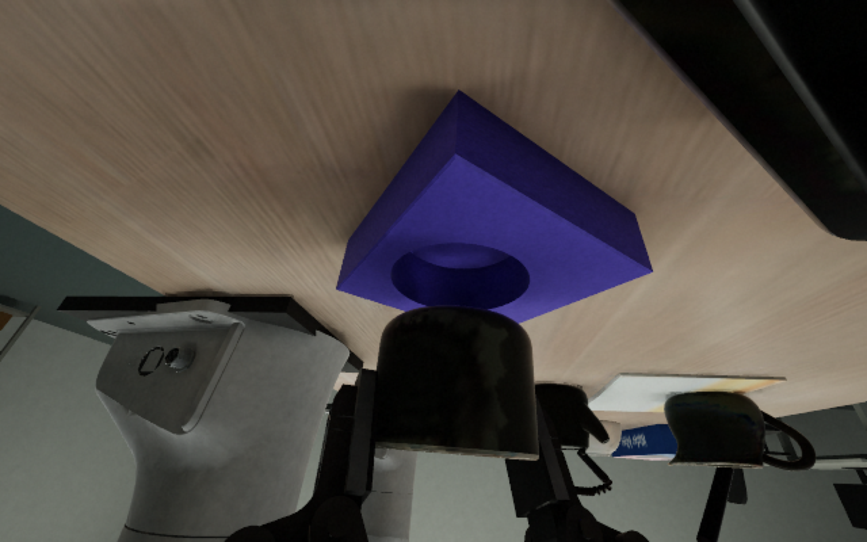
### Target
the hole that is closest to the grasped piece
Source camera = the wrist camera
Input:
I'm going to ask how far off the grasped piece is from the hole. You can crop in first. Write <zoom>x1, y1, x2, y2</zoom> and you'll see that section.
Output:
<zoom>260, 130, 630, 500</zoom>
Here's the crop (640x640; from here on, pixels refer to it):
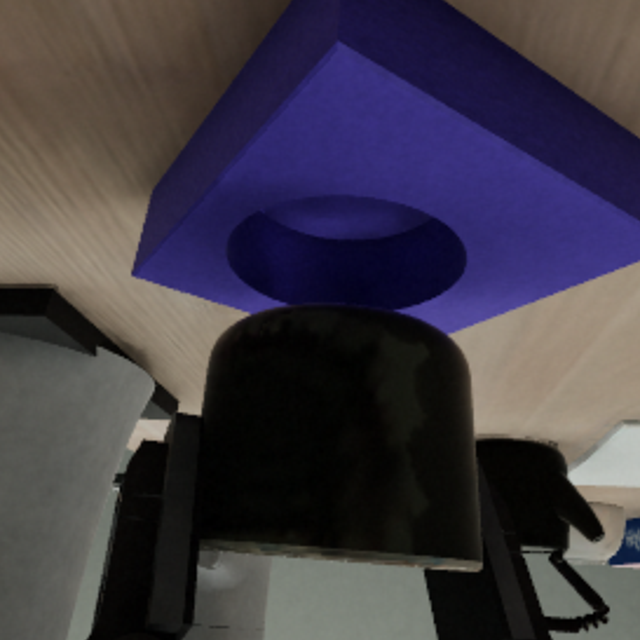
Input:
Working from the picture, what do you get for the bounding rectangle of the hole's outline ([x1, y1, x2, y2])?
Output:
[226, 195, 466, 313]
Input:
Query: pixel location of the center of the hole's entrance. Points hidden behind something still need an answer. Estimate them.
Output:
(344, 264)
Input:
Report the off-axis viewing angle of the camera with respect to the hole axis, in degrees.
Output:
61.0
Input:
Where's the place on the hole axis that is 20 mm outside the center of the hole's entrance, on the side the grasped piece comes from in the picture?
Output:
(341, 337)
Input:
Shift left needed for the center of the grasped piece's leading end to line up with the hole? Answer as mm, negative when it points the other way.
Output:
-0.6
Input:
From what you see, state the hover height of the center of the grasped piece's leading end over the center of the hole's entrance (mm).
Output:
23.2
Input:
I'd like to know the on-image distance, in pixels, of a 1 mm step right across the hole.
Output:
3.9
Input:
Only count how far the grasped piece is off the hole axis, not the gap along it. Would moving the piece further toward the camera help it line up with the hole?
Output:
No
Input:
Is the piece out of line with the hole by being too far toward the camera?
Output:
Yes
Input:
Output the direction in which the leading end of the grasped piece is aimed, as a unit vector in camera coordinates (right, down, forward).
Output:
[0.07, -0.87, 0.48]
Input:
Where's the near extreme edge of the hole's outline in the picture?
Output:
(347, 194)
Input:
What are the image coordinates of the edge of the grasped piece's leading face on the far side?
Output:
(337, 375)
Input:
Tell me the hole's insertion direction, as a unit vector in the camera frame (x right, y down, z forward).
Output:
[0.07, -0.86, 0.51]
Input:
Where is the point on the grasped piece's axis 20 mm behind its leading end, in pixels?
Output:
(335, 432)
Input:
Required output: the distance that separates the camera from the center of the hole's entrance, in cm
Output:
14.7 cm
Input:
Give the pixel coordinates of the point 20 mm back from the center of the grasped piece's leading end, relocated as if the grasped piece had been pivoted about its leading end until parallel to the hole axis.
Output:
(335, 432)
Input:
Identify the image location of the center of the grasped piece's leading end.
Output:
(338, 343)
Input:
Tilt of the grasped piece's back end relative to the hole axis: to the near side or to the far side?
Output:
Far side
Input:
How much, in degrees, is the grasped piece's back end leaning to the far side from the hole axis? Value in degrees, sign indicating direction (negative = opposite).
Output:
1.9
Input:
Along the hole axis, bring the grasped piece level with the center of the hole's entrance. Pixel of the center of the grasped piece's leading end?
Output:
(342, 256)
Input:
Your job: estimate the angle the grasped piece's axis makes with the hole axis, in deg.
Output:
1.9
